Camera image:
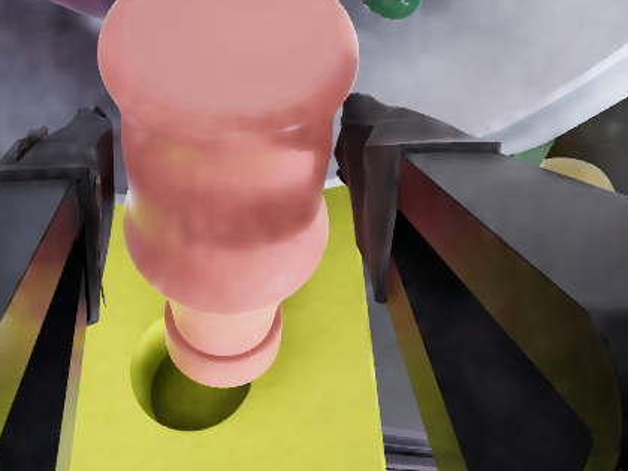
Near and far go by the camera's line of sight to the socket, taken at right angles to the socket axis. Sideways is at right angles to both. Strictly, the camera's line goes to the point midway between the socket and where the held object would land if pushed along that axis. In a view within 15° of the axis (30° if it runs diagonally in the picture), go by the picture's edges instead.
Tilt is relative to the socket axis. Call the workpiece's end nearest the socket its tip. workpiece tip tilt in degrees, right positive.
-14
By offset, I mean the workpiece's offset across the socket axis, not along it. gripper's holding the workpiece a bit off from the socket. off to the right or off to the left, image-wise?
to the right
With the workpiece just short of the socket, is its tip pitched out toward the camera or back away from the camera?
Out toward the camera
